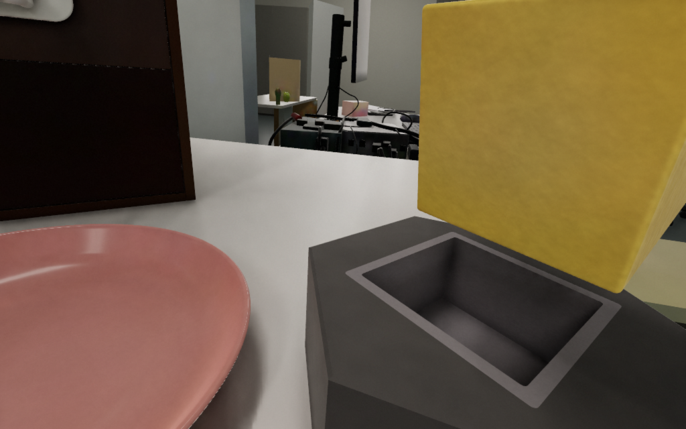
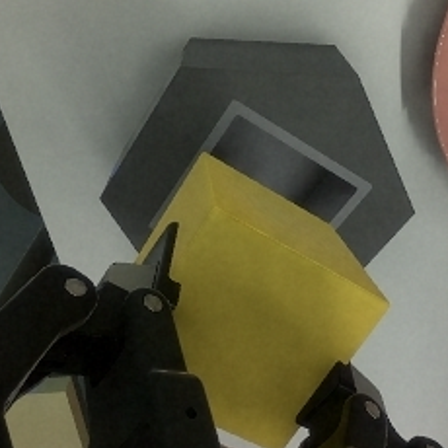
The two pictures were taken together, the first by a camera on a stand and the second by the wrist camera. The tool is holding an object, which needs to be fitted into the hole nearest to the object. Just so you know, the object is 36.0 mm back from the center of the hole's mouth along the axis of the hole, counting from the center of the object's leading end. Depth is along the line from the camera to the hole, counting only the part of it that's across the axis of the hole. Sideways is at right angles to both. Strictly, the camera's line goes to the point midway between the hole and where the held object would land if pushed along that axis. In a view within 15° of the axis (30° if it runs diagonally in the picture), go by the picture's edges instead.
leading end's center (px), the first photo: (544, 207)
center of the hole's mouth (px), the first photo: (479, 288)
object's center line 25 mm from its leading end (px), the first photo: (561, 134)
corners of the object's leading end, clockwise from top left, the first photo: (415, 210), (505, 160), (685, 204), (618, 297)
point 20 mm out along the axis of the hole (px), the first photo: (491, 241)
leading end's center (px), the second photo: (229, 250)
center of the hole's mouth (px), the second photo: (258, 206)
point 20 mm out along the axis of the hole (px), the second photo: (260, 230)
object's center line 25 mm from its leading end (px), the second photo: (235, 280)
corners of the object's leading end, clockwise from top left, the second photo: (202, 150), (332, 225), (252, 339), (124, 276)
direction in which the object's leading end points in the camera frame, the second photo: [-0.10, -0.28, 0.95]
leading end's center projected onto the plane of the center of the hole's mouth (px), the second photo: (229, 205)
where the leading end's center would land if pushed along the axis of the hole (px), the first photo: (516, 297)
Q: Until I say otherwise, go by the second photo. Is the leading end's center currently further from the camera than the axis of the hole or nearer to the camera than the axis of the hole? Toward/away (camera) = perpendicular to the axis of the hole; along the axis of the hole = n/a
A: nearer
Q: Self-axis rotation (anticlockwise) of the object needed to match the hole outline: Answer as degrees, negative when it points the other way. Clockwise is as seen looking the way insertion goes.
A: 0
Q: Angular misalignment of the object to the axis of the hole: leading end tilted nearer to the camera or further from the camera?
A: further
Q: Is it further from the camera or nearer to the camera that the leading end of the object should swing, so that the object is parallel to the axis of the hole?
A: nearer
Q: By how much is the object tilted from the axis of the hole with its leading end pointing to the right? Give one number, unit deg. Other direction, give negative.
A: -6
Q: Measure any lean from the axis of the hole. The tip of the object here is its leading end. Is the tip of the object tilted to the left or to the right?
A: The tip is tilted to the left.
